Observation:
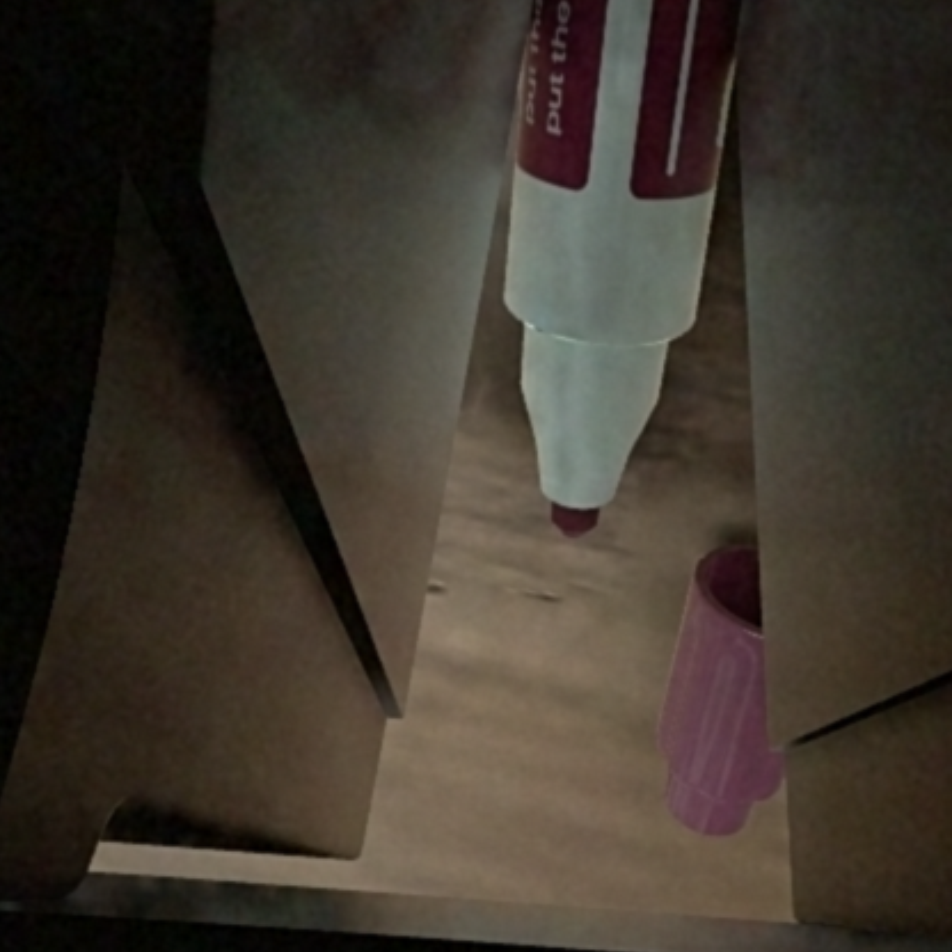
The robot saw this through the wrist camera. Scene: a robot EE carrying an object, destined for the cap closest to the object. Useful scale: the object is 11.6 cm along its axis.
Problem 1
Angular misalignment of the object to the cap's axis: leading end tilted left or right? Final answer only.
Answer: Right
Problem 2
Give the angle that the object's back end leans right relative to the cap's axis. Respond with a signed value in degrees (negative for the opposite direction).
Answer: -4
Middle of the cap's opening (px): (773, 590)
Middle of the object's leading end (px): (572, 531)
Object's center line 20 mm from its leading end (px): (594, 349)
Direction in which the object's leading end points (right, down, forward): [-0.10, 0.87, 0.48]
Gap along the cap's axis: 3 mm
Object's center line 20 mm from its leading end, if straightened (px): (609, 352)
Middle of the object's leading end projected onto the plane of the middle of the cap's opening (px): (566, 559)
